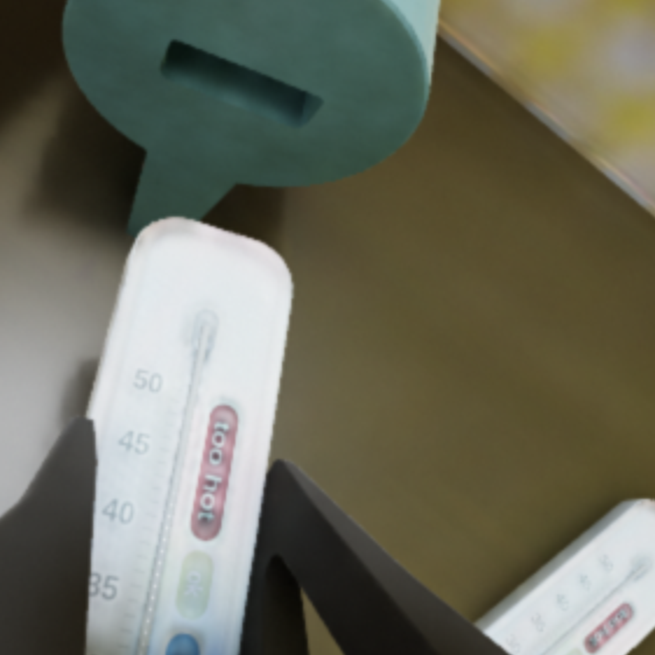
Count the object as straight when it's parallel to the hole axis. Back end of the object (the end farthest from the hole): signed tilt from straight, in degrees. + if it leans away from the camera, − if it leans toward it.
-2°
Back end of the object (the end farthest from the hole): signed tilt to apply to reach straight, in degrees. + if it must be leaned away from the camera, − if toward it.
2°
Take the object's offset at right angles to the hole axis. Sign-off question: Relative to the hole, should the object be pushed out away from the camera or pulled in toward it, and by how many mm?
In toward the camera, 5.1 mm
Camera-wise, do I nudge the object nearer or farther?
nearer
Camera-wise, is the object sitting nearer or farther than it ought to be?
farther
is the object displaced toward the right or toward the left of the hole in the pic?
toward the right
